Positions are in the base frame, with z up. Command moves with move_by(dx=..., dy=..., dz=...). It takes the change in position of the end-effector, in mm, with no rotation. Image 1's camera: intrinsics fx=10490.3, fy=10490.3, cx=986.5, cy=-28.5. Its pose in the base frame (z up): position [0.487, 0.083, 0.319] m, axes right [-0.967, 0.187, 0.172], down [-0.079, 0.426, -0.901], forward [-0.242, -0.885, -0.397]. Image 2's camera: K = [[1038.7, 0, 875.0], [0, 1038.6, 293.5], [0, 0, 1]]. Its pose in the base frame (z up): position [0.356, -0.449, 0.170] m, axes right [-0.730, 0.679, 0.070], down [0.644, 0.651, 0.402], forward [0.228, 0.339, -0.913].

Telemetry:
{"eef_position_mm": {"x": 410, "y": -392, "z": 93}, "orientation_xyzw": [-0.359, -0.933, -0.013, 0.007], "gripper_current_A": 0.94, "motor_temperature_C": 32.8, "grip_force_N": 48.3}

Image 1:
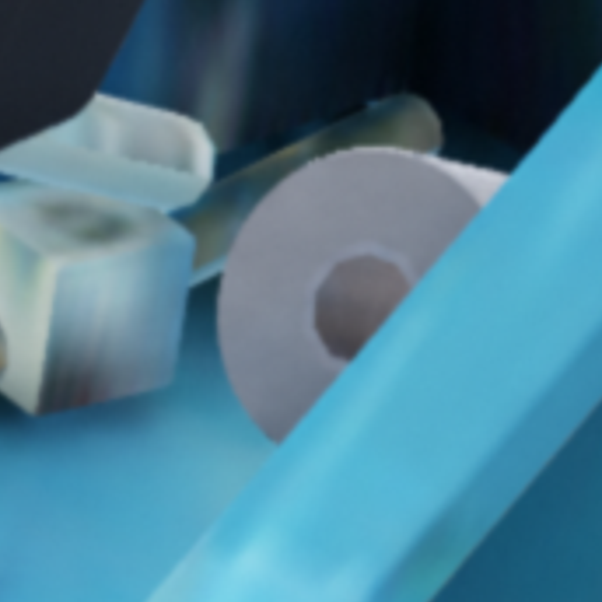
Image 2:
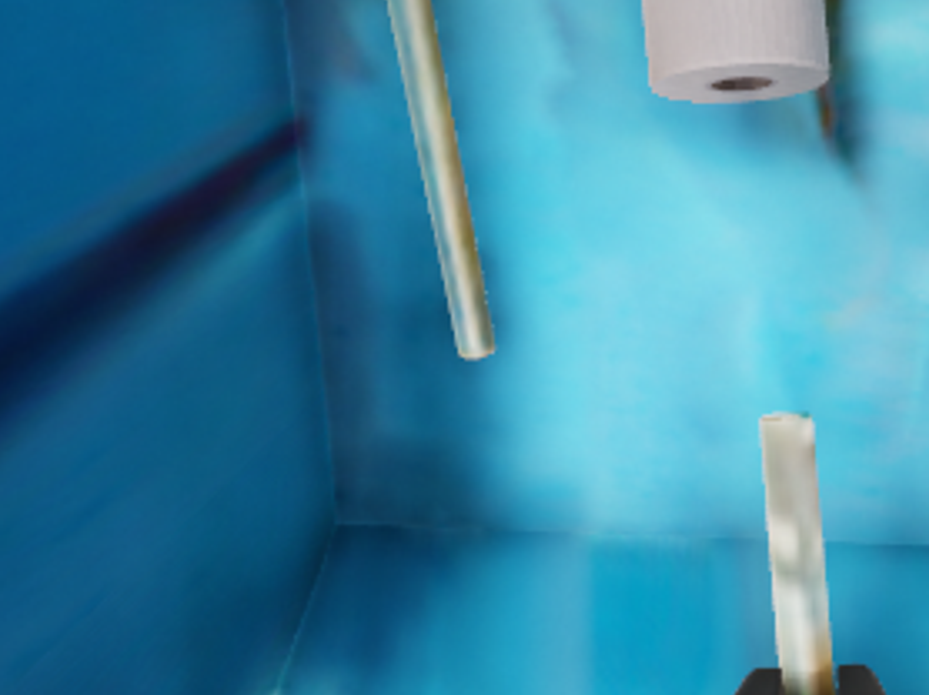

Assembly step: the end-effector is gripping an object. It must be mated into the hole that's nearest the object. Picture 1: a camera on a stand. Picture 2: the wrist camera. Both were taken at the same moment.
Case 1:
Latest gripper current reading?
0.94 A
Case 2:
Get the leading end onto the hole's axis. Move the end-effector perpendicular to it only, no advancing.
move_by(dx=3, dy=1, dz=-6)
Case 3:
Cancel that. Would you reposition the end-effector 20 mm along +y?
move_by(dx=0, dy=20, dz=0)
